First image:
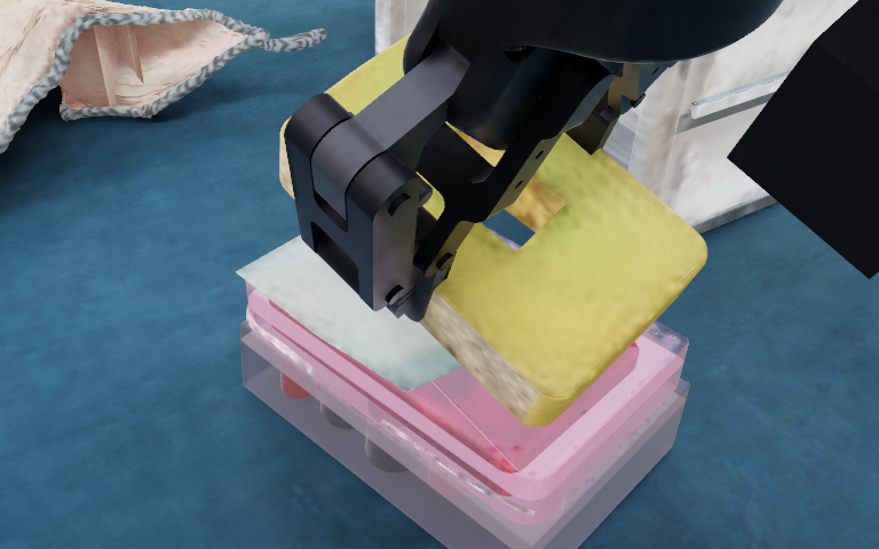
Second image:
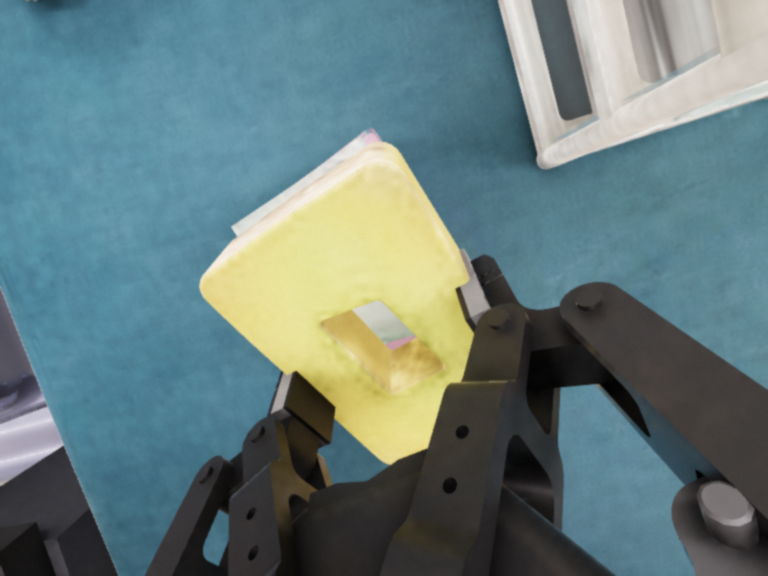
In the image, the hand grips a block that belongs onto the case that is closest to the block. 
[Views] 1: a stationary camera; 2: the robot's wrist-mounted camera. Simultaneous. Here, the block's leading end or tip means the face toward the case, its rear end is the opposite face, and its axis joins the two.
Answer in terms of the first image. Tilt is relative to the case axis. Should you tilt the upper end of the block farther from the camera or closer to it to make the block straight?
farther

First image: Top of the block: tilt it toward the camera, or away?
Away

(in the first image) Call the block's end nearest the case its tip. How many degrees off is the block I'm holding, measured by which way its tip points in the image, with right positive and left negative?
-8.2°

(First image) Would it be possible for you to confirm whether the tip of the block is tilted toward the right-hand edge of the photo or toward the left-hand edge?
It is tilted toward the left-hand edge.

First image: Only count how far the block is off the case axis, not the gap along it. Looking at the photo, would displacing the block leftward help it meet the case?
Yes

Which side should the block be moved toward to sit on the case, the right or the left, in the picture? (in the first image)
left
